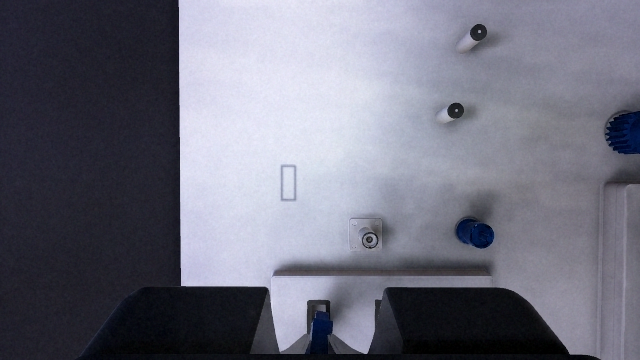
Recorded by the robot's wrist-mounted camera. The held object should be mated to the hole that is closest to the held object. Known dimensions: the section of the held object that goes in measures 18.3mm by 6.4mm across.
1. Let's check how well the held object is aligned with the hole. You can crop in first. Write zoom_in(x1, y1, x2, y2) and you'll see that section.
zoom_in(250, 260, 350, 360)
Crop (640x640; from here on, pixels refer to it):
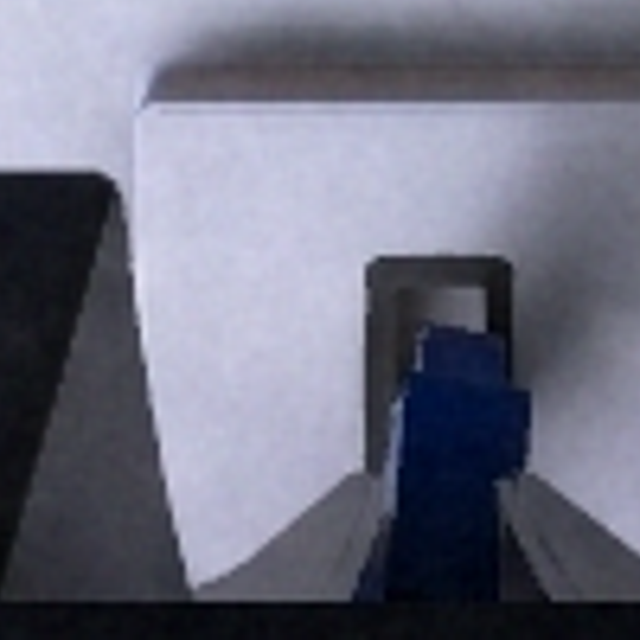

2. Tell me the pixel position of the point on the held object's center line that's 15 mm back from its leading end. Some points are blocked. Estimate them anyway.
(441, 558)

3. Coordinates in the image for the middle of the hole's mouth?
(438, 403)

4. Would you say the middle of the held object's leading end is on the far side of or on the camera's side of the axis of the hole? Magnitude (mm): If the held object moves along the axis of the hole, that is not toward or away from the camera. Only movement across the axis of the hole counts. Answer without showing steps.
Camera's side, 0.6 mm

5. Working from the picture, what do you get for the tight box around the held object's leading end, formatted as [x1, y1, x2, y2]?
[381, 321, 504, 551]

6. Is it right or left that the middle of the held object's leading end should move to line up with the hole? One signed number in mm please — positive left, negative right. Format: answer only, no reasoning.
+0.3

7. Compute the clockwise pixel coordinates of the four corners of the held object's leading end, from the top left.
(423, 321), (504, 336), (461, 551), (381, 537)

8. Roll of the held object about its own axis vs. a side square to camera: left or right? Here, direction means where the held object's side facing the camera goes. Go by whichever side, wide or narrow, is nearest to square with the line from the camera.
Right

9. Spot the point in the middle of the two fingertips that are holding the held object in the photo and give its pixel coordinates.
(434, 525)

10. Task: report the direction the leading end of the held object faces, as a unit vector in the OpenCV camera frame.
[0.00, -0.12, 0.99]

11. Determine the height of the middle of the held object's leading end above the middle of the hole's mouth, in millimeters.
7.1 mm

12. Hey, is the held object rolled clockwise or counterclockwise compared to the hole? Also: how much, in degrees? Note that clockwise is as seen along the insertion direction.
Clockwise, 10 deg

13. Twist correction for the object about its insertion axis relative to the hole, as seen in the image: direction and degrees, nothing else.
counterclockwise 10°

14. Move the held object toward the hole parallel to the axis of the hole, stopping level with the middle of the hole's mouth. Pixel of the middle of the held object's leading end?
(442, 395)

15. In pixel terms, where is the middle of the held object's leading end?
(442, 437)

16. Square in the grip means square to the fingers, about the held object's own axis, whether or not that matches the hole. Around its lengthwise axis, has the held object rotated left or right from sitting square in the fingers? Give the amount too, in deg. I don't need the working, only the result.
Right, 10 deg

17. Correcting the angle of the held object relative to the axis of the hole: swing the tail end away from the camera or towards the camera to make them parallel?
Towards
